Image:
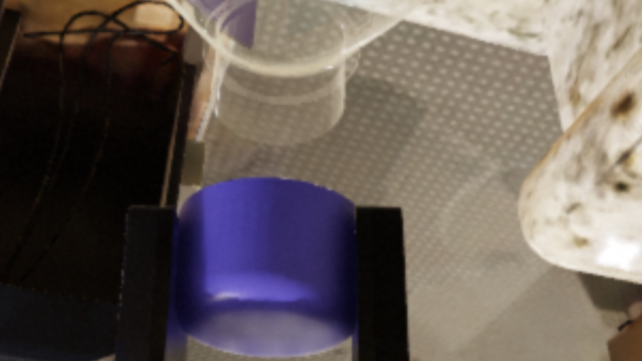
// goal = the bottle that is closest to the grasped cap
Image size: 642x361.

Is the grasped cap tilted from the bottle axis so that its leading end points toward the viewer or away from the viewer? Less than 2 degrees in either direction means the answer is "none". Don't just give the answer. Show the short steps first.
Leading end at [271, 221]
20 mm back along its center line: [265, 334]
If it were straight, that would be at [265, 327]
The difference has a component of 7.8 px away from the viewer
At about 2.93 px/mm, that's 7.8 / 2.93 = 2.7 mm
Its rear end leans asin(2.7 / 20) = 8° that way, so its leading end points toward the viewer
Answer: Toward

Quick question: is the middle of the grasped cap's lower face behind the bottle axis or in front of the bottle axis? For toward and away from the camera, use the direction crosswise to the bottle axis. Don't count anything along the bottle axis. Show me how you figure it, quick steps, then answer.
Leading end at [271, 221], bottle at [277, 103]
Gap along the axis ≈ 28.3 mm
Pushed straight on, it lands at [279, 96]
Its miss has a component of 6.8 px toward the viewer
Scale that way ≈ 3.57 px/mm
Offset = 6.8 / 3.57 = 1.9 mm
Answer: In front

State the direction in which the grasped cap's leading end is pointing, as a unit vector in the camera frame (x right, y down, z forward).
[0.04, -0.88, 0.48]

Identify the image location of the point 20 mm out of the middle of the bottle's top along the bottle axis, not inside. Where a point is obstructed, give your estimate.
[272, 187]
